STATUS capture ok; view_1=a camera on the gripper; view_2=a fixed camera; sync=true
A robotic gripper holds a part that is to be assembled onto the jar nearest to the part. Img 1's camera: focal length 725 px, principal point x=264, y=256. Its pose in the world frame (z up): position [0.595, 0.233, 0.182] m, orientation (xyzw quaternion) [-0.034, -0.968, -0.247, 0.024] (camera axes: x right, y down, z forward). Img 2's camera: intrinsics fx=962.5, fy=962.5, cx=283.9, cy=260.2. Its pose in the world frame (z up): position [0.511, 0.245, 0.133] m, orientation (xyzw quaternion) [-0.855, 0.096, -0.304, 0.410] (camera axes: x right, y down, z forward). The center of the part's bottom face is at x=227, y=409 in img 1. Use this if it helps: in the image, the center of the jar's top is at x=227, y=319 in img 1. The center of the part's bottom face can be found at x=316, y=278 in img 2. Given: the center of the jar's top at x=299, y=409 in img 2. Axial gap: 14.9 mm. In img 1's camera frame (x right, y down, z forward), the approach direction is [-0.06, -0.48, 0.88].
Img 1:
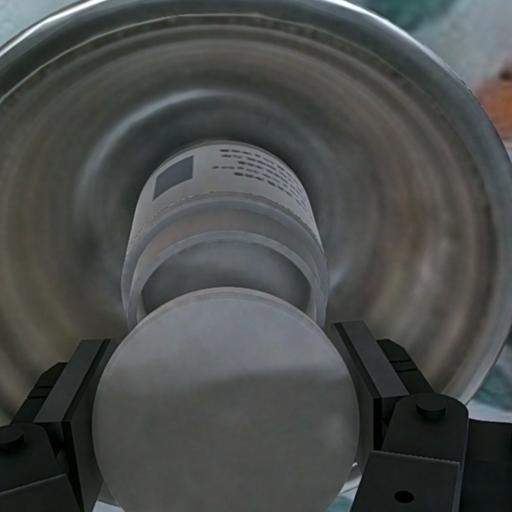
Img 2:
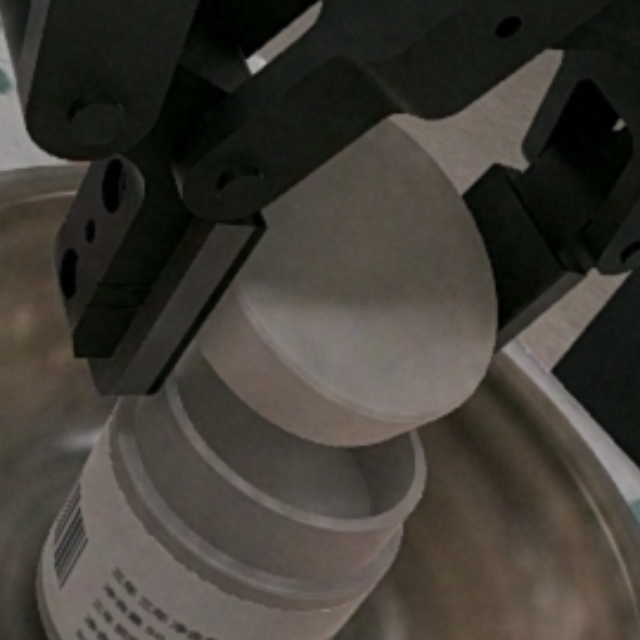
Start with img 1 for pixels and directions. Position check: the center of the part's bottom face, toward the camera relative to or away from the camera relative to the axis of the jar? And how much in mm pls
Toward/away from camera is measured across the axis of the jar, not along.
12.3 mm away
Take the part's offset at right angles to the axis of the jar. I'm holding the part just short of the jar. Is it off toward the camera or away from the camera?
It's off away from the camera.
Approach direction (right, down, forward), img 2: [-0.44, 0.76, 0.48]
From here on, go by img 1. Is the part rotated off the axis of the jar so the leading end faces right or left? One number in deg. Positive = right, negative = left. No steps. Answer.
1
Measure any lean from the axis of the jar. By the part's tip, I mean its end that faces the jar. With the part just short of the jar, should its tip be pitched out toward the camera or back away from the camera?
Out toward the camera
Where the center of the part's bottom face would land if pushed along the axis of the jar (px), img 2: x=272, y=350
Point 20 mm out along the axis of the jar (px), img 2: x=365, y=308
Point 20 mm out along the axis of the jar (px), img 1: x=229, y=377
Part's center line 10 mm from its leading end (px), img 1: x=226, y=423
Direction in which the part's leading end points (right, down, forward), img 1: [-0.04, -0.05, 1.00]
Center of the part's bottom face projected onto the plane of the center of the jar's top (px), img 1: x=226, y=365
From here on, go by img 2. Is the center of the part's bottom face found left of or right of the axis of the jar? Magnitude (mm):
8.2 mm left
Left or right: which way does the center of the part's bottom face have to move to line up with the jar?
Right
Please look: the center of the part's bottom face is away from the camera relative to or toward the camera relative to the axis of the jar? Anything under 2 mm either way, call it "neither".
Away
